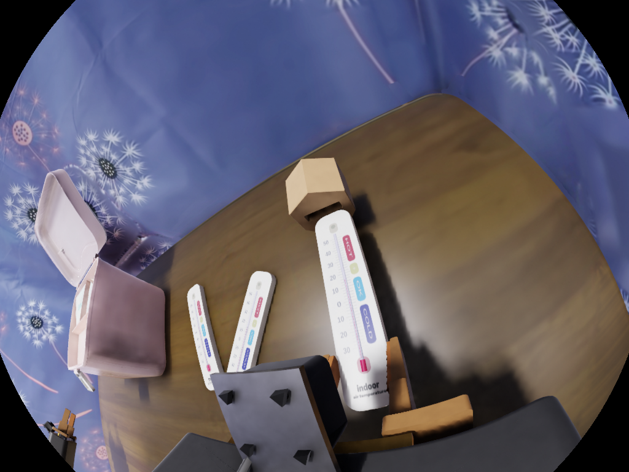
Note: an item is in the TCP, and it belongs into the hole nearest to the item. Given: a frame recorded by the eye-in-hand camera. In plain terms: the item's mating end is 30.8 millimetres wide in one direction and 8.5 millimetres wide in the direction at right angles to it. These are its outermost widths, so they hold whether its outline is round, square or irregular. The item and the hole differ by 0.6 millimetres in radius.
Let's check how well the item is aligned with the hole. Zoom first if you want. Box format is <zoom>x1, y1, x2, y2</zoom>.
<zoom>230, 180, 420, 370</zoom>
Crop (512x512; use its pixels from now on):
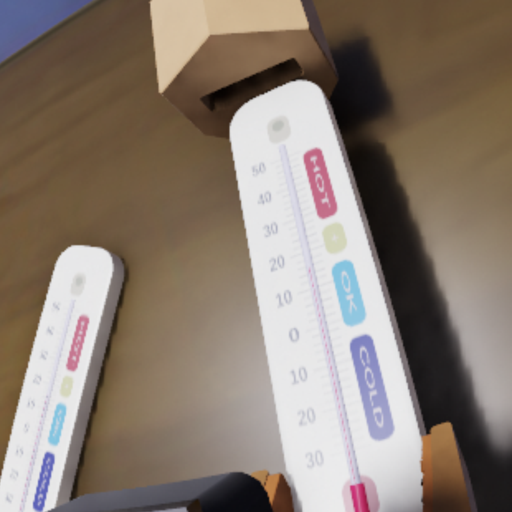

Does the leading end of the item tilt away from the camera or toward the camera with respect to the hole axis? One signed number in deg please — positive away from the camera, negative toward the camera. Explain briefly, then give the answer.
Leading end at (274, 98)
50 mm back along its center line: (308, 236)
If it were straight, that would be at (310, 247)
The difference has a component of 9.2 px toward the camera
At about 1.46 px/mm, that's 9.2 / 1.46 = 6.3 mm
Its back end leans asin(6.3 / 50) = 7° that way, so its leading end points away from the camera
Final answer: +7

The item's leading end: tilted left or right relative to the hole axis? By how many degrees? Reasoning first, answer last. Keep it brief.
Leading end at (274, 98)
50 mm back along its center line: (308, 236)
If it were straight, that would be at (310, 247)
The difference has a component of 0.0 px right
At about 3.82 px/mm, that's 0.0 / 3.82 = 0.0 mm
Its back end leans asin(0.0 / 50) = 0° that way
Final answer: 0 degrees

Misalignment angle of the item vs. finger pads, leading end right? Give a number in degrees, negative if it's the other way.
-1

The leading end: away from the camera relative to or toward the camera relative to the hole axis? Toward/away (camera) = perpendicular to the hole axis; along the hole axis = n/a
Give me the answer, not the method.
Away

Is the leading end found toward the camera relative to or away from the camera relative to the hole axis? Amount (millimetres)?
Away, 4.8 mm

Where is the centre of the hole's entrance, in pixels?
(251, 86)

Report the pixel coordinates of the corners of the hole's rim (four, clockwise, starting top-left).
(198, 98), (294, 57), (305, 74), (212, 113)

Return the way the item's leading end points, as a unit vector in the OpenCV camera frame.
[-0.13, -0.76, 0.63]

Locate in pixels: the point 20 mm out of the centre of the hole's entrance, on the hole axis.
(264, 140)

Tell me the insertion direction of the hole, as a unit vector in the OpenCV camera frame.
[-0.15, -0.83, 0.53]

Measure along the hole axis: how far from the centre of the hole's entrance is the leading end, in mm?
2.9 mm

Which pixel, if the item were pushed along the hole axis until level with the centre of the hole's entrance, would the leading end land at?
(273, 90)
